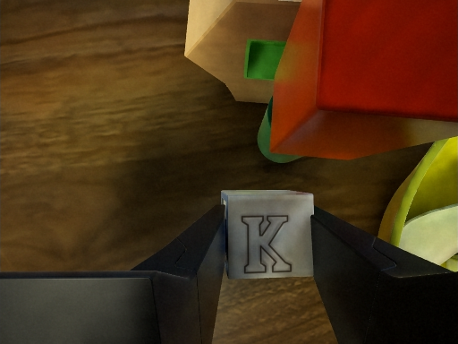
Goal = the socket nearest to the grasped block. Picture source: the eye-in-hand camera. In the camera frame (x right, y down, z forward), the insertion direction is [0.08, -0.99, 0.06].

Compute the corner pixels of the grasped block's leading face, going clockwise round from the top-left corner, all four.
[221, 190], [287, 189], [313, 193], [227, 194]

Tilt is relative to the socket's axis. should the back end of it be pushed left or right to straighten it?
left

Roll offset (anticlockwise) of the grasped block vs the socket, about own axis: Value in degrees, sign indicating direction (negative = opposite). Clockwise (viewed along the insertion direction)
-7

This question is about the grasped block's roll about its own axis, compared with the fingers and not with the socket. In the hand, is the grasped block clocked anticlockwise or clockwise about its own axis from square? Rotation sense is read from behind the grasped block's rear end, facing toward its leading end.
clockwise

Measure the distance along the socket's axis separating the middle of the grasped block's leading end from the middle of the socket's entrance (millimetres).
51.3 mm

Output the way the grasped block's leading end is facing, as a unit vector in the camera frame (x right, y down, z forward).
[0.00, -1.00, 0.02]

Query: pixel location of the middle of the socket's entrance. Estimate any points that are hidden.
[287, 64]

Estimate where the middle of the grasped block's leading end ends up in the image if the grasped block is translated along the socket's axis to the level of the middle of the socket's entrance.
[271, 64]

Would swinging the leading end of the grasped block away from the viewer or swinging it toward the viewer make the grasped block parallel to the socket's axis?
away

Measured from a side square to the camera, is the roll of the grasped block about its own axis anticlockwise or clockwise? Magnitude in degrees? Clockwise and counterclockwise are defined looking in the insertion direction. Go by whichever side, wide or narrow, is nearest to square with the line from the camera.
clockwise, 12°

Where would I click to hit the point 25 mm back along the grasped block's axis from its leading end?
[262, 255]

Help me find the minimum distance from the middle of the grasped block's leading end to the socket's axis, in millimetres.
6.1 mm
